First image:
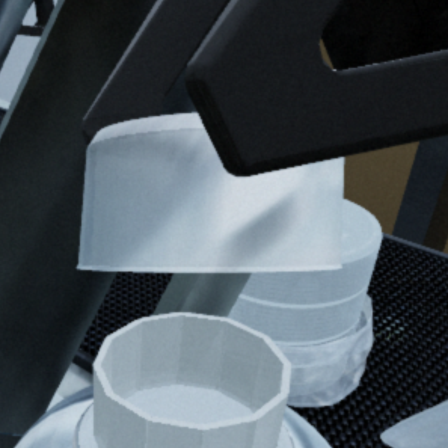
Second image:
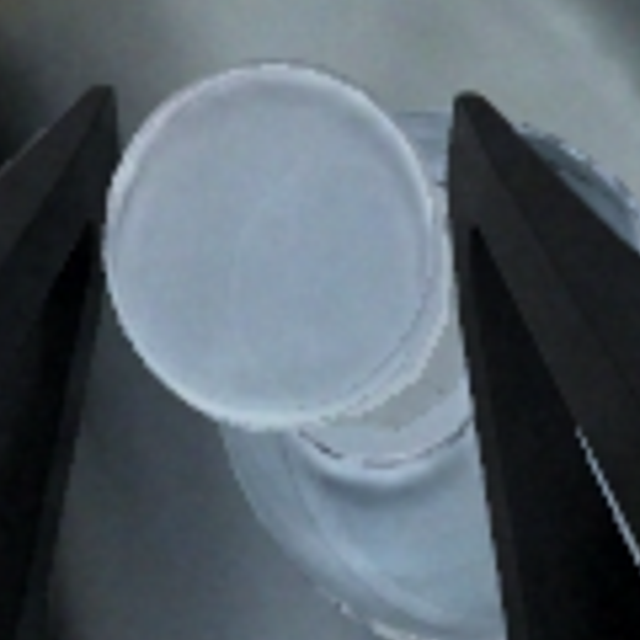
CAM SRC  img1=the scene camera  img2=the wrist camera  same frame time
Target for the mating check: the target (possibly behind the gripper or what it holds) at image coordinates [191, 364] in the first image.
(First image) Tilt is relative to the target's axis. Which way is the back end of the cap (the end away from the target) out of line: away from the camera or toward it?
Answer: Away from the camera
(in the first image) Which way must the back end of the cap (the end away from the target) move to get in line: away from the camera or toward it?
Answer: Toward it
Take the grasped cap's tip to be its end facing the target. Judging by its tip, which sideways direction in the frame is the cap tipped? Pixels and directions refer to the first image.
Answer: Right
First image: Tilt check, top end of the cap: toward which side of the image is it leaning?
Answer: Left
